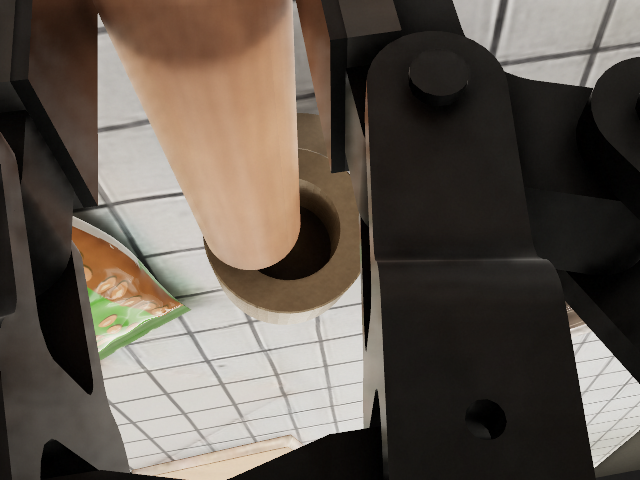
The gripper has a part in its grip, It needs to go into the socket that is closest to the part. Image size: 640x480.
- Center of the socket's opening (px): (288, 228)
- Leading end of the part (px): (252, 225)
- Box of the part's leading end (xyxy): [204, 180, 299, 271]
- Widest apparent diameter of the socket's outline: 105 px
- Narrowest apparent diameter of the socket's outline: 102 px
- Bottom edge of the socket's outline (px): (287, 280)
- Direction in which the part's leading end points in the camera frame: [-0.01, 0.28, 0.96]
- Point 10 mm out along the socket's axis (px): (289, 220)
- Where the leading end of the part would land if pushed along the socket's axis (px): (252, 228)
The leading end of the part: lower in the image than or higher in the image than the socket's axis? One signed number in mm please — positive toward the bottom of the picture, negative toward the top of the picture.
0
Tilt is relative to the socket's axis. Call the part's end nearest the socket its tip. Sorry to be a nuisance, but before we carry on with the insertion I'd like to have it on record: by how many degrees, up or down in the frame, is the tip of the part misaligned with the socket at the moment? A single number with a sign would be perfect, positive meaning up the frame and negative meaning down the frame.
-6°
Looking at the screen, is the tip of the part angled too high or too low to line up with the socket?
Too low
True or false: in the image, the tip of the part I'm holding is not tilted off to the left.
True
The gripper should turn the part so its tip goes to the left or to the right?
So the tip goes to the left.
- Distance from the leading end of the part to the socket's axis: 10 mm
